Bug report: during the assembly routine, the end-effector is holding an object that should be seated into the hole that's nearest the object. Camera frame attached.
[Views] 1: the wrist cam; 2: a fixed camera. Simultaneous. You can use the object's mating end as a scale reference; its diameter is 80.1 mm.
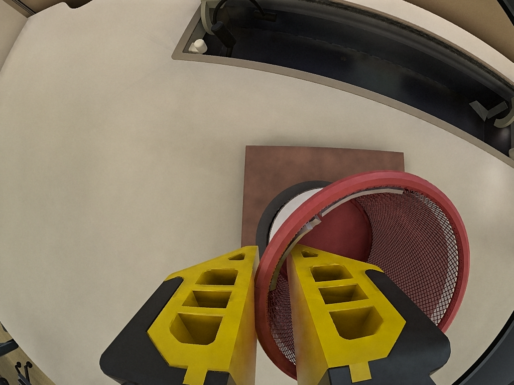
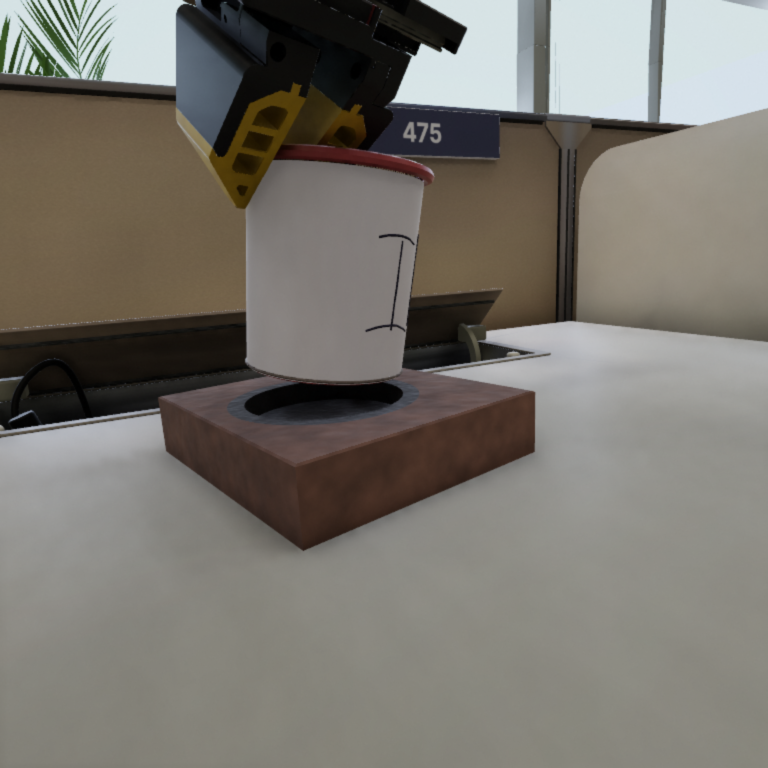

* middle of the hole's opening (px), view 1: [316, 241]
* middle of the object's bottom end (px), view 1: [323, 242]
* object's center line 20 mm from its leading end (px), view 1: [329, 248]
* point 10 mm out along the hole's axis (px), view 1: [318, 243]
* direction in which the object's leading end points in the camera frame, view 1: [0.04, -0.03, 1.00]
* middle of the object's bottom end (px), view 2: [325, 367]
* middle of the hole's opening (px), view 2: [324, 396]
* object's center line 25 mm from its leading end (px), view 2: [328, 319]
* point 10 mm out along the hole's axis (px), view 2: [323, 377]
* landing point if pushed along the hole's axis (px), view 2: [327, 395]
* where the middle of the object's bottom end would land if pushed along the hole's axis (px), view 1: [320, 239]
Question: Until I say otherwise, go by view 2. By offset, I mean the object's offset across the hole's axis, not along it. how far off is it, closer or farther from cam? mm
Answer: farther, 3.1 mm
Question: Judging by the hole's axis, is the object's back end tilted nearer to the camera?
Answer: yes
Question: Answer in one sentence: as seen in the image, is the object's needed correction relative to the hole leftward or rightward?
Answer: Its needed correction is leftward.
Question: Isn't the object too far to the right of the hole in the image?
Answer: Yes
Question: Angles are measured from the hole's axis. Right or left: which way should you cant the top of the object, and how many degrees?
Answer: Left, 8 degrees
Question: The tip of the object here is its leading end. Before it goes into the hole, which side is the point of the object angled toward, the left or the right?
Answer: It's angled toward the left.
